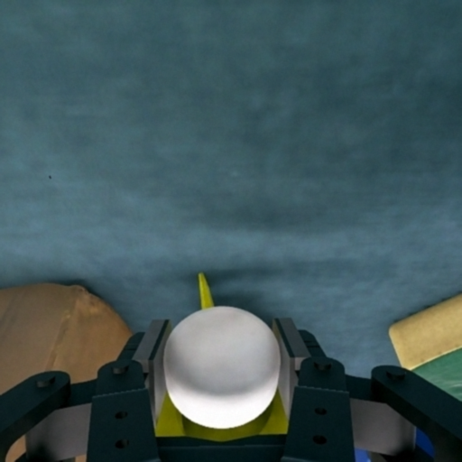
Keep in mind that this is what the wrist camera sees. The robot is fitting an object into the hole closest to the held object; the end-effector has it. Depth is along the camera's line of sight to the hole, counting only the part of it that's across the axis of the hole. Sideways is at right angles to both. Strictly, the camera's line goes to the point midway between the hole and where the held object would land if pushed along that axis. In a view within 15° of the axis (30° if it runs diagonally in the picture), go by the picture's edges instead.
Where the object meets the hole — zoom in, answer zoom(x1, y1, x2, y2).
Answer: zoom(150, 262, 350, 462)
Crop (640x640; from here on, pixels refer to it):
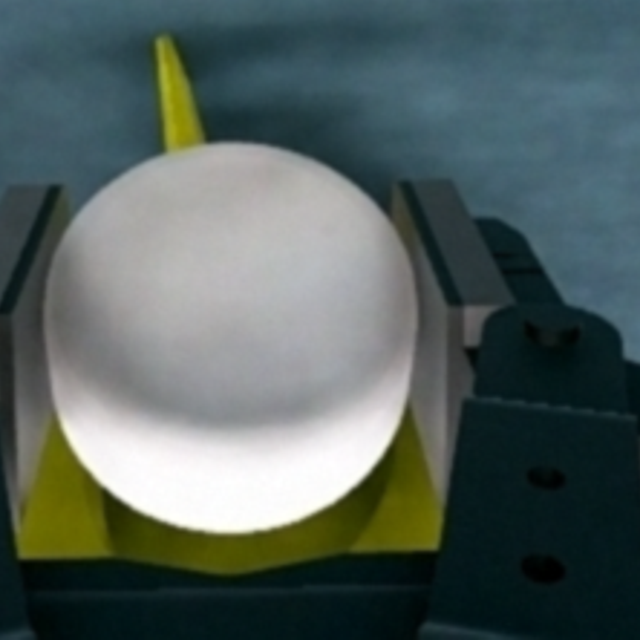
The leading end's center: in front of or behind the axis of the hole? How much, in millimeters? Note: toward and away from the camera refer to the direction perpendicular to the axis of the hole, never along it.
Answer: 4.2 mm in front
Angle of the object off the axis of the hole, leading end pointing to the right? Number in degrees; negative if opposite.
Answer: -13.9
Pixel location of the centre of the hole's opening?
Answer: (236, 432)
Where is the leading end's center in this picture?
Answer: (230, 352)
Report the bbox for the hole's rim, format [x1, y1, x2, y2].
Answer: [81, 285, 396, 608]
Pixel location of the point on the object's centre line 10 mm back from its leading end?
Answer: (231, 301)
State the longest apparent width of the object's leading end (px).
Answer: 359
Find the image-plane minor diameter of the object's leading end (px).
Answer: 324
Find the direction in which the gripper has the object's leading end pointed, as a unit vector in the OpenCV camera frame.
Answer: [-0.02, 0.78, 0.62]
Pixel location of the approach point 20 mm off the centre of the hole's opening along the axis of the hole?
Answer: (198, 359)
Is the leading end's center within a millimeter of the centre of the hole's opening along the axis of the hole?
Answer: No
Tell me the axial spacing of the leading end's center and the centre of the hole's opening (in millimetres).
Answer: 24.9
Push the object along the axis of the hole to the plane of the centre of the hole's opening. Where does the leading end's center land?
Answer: (275, 444)
